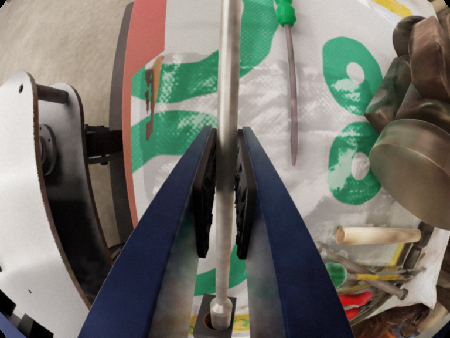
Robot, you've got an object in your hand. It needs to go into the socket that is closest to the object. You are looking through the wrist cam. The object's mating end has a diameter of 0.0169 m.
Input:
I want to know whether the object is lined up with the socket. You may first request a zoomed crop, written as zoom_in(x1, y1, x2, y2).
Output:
zoom_in(170, 238, 270, 338)
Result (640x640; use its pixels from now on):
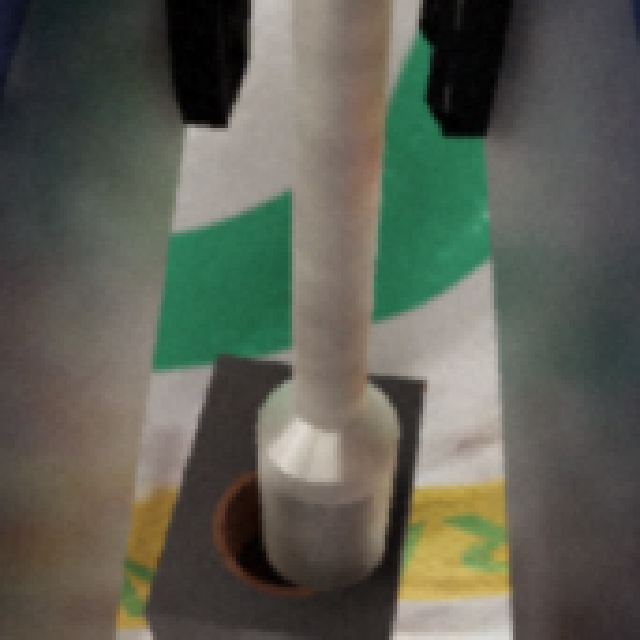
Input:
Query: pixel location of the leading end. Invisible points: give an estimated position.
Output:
(324, 541)
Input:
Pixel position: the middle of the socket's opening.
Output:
(293, 526)
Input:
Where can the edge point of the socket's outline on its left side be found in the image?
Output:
(221, 527)
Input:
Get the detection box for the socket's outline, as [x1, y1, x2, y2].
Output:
[222, 468, 365, 587]
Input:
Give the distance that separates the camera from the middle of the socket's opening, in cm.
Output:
19.0 cm
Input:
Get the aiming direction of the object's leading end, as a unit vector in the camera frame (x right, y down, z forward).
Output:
[-0.03, 0.93, 0.36]
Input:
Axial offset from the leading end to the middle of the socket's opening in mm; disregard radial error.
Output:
1.3 mm
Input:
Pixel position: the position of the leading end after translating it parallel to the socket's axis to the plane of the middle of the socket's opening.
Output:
(324, 544)
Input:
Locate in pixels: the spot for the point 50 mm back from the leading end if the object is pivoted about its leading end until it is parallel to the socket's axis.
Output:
(320, 367)
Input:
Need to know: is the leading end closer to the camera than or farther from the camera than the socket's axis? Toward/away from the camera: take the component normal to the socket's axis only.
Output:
Closer
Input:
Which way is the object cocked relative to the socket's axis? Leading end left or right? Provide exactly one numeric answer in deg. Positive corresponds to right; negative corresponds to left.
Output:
-1
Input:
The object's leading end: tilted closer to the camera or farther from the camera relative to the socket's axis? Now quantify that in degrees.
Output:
Farther, 1°
